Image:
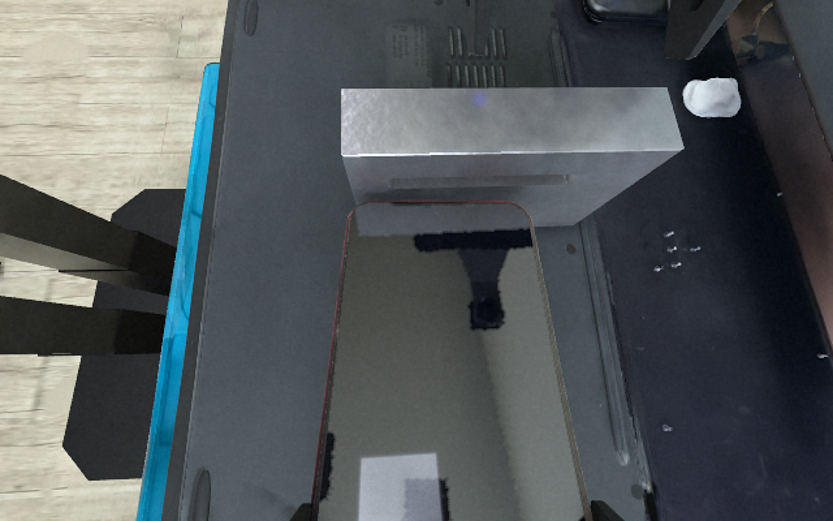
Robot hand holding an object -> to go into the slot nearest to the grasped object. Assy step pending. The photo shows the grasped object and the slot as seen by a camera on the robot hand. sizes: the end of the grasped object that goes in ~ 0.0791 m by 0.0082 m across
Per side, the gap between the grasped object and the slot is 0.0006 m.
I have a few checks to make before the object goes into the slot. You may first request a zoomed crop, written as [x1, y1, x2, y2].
[170, 1, 690, 521]
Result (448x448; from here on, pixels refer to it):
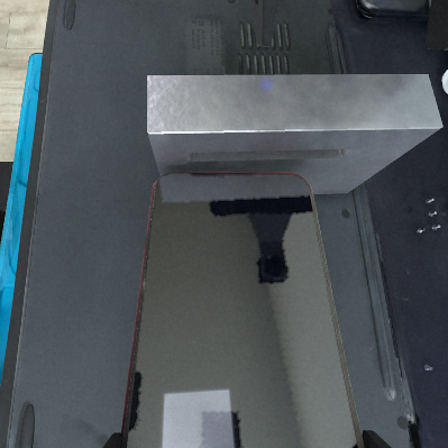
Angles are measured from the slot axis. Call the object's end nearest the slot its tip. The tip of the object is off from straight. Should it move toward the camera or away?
toward
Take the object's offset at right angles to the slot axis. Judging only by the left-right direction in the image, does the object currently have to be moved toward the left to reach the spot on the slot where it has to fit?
No
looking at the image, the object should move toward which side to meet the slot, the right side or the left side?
the right side
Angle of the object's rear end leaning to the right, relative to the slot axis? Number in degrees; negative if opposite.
+1
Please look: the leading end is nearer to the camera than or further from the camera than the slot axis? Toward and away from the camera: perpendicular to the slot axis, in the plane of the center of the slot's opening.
Further
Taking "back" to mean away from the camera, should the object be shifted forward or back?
forward
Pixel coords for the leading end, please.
(231, 174)
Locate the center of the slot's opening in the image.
(269, 155)
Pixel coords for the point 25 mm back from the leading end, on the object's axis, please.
(234, 216)
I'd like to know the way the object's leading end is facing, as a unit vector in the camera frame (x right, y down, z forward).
[-0.02, -0.88, 0.47]
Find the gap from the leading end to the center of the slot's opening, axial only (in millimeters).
5.8 mm
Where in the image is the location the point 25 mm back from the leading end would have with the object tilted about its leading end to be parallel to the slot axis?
(235, 221)
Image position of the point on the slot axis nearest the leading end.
(270, 166)
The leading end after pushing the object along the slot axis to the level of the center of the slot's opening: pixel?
(230, 163)
